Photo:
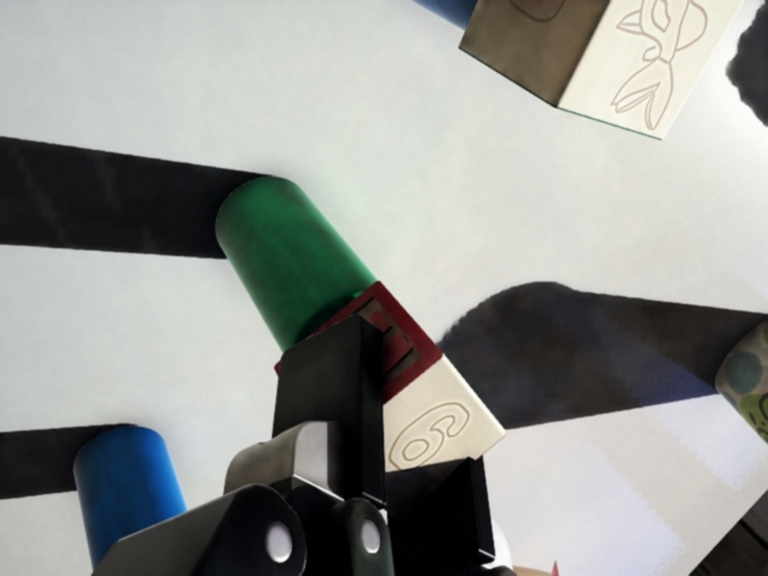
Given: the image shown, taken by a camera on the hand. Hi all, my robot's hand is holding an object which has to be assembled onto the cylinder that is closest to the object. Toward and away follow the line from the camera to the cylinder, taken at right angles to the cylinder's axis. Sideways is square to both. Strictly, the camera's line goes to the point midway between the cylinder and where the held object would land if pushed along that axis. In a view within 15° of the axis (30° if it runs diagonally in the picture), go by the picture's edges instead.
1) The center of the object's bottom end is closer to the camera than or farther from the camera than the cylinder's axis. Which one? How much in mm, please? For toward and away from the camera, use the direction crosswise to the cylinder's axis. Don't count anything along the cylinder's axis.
Farther, 0.5 mm
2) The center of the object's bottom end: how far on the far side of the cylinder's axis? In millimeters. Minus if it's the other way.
0.5
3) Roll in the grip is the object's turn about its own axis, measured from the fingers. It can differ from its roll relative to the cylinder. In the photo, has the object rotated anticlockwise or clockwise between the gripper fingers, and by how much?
It has rotated 10° clockwise between the fingers.
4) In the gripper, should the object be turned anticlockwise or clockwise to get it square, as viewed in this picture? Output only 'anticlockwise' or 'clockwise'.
anticlockwise
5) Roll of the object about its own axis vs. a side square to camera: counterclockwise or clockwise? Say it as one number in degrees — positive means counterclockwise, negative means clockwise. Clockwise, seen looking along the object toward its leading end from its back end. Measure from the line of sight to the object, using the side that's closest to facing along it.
7
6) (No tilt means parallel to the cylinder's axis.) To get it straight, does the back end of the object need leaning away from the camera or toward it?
Away from the camera
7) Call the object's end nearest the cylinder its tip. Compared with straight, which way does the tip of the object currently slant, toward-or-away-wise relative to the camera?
Away from the camera
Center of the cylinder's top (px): [349, 342]
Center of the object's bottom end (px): [361, 359]
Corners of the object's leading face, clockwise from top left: [271, 364], [377, 277], [440, 355], [347, 432]
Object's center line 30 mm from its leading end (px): [419, 445]
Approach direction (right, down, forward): [-0.45, -0.56, 0.70]
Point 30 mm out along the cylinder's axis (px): [409, 432]
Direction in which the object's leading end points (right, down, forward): [-0.40, -0.47, 0.78]
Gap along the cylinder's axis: 6.2 mm
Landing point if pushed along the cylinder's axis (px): [350, 343]
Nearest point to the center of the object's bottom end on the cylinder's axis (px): [360, 358]
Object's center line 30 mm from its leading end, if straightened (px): [425, 455]
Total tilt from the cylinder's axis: 7°
